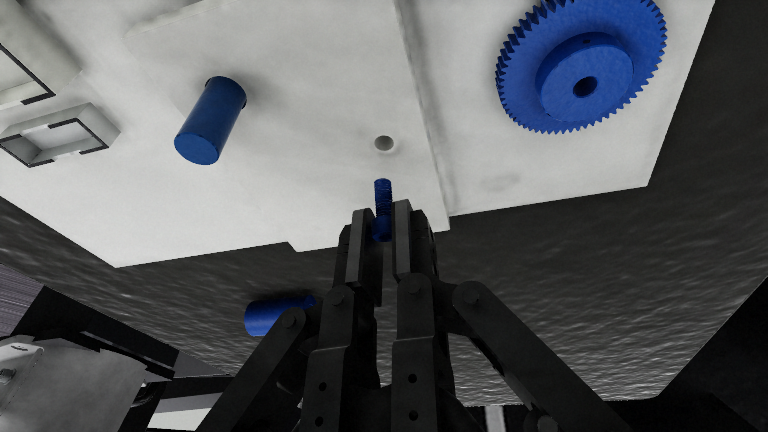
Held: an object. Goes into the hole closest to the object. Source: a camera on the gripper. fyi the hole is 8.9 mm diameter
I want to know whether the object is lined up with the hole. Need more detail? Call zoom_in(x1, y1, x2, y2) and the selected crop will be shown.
zoom_in(310, 100, 470, 260)
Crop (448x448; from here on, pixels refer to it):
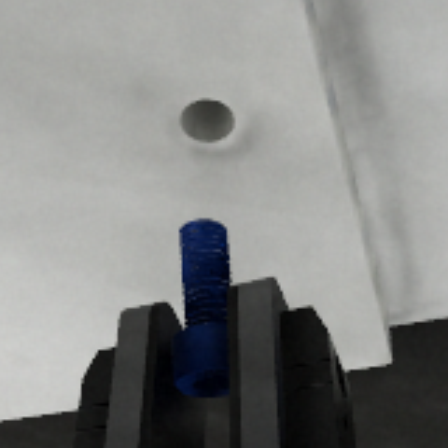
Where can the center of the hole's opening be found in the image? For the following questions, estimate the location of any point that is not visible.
(207, 121)
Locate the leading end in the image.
(203, 229)
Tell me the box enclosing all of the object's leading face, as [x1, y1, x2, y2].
[179, 218, 227, 241]
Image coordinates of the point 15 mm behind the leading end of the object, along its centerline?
(209, 315)
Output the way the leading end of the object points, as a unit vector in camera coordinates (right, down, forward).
[-0.06, -0.92, 0.40]
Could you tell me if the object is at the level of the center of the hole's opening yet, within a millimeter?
no
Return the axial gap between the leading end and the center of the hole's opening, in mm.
20.2 mm
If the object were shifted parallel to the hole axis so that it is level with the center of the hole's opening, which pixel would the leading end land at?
(207, 146)
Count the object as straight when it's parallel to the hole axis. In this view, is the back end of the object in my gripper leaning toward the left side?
No
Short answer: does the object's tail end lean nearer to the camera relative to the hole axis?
no
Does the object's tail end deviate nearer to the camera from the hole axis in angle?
no
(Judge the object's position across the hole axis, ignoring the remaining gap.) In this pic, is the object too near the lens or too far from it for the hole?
Too far
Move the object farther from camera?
No
